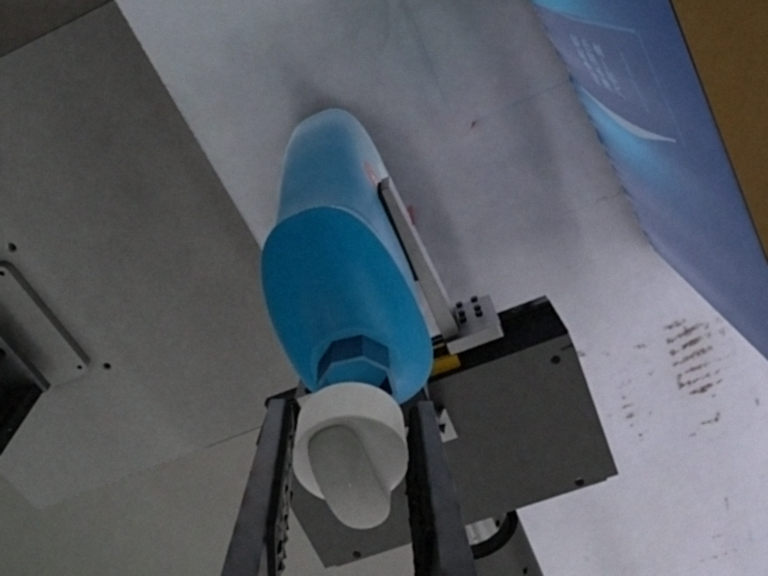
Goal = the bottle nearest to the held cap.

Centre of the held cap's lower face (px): (350, 424)
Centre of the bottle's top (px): (357, 389)
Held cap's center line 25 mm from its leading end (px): (350, 487)
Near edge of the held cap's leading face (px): (350, 382)
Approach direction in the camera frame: [-0.05, -0.48, 0.87]
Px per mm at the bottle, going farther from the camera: 2.4
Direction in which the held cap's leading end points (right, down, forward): [-0.04, -0.48, 0.88]
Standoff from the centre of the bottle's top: 19.3 mm
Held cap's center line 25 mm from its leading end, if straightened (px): (351, 487)
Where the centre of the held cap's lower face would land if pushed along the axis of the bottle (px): (350, 385)
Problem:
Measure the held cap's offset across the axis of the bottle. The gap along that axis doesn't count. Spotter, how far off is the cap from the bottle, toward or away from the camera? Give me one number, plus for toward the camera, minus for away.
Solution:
+1.7 mm
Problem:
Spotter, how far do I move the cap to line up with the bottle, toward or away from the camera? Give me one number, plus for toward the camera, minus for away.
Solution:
-1.7 mm
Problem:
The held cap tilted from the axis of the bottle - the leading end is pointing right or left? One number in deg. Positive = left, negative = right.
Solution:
0
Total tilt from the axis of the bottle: 0°
